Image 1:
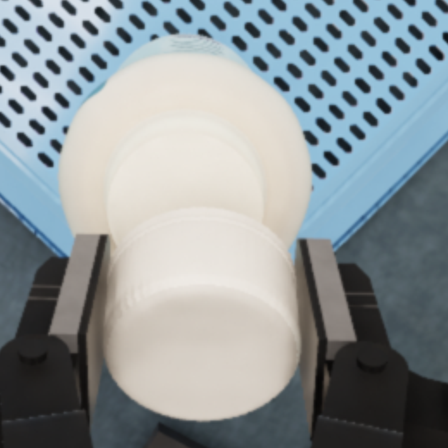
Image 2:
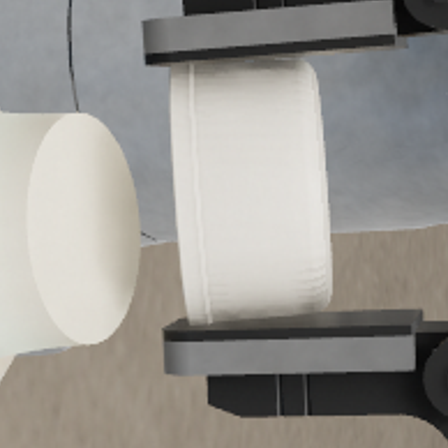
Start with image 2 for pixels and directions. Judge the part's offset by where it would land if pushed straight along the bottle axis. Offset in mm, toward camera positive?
-13.0 mm
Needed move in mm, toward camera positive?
13.0 mm
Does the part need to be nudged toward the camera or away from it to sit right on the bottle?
Toward it
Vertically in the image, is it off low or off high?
High
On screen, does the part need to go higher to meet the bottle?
No
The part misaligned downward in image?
No
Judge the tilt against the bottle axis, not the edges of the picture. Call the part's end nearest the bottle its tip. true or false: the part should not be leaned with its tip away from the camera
false
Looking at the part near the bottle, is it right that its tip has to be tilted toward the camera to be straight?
No
